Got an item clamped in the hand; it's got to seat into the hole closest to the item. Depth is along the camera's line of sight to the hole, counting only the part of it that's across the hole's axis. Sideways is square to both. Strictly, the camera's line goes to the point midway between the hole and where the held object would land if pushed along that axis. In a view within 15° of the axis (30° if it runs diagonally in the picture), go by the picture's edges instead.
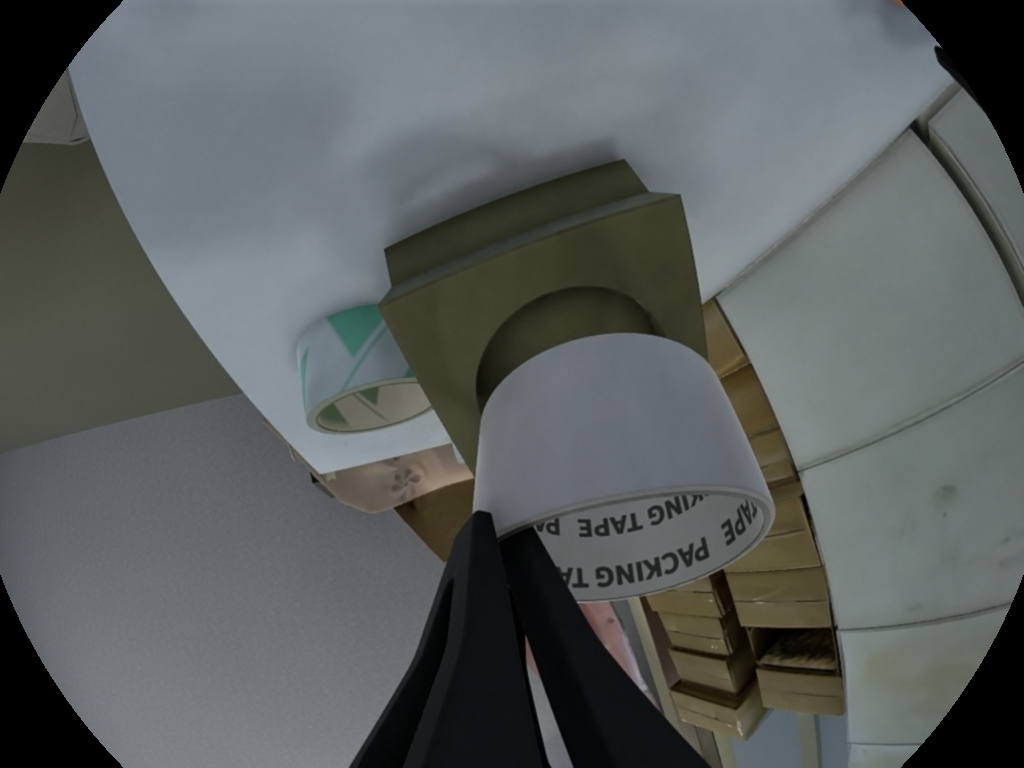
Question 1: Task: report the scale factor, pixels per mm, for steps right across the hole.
2.4

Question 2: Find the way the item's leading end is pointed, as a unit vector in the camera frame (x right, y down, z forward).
[0.02, -0.69, 0.73]

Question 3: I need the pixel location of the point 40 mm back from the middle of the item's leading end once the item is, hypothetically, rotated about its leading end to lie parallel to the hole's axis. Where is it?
x=649, y=523

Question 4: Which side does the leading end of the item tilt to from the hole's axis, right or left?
Right

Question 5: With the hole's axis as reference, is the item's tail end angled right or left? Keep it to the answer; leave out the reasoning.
Left

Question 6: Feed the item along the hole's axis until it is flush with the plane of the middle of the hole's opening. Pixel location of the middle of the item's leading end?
x=580, y=385

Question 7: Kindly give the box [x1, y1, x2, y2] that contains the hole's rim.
[476, 286, 670, 465]

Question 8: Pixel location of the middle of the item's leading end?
x=605, y=433

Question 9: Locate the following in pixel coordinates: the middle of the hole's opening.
x=579, y=386

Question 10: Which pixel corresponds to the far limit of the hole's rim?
x=612, y=452

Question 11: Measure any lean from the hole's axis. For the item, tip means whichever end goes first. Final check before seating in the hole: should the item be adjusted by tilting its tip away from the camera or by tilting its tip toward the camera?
It should be adjusted by tilting its tip 9.7° away from the camera.

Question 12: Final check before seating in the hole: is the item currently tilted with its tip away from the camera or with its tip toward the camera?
It is tilted with its tip 9.7° toward the camera.

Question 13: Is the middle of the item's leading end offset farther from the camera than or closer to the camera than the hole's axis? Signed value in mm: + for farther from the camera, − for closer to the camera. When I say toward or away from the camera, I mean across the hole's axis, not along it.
-0.5

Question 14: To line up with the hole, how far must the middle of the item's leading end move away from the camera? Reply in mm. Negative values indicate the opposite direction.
0.5

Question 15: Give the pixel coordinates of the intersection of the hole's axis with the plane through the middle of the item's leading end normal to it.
x=603, y=435

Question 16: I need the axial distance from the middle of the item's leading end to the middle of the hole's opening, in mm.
33.6 mm
